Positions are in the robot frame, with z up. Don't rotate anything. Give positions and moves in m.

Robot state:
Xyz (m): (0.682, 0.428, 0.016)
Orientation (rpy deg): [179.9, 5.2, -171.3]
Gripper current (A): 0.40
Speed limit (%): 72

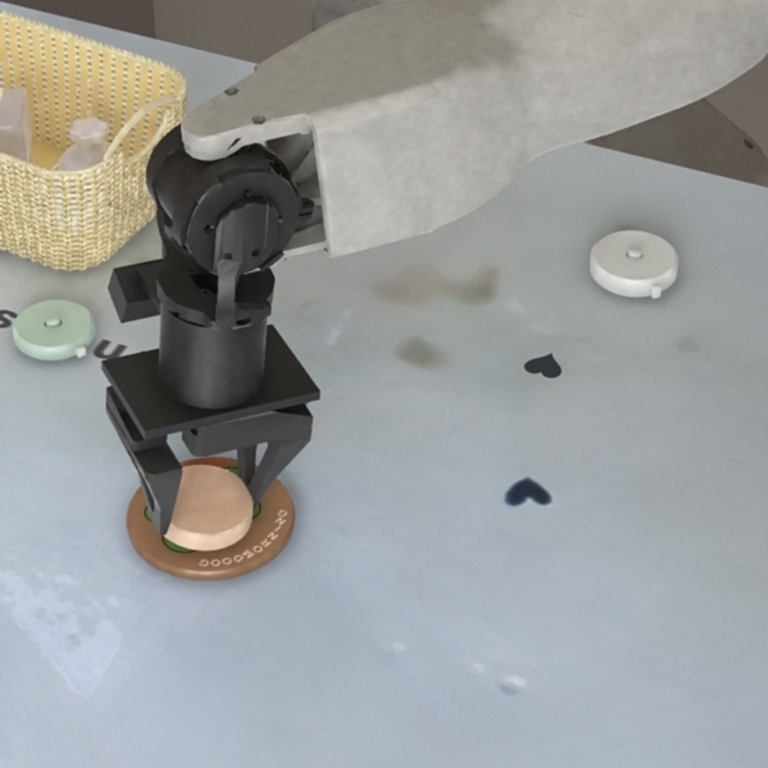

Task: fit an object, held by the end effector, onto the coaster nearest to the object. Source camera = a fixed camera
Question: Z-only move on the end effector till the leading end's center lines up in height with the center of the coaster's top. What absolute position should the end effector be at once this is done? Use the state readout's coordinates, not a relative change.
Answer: (0.682, 0.428, 0.010)
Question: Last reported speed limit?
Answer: 72%
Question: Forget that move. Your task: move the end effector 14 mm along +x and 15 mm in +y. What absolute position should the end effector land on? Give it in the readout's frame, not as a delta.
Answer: (0.696, 0.443, 0.016)
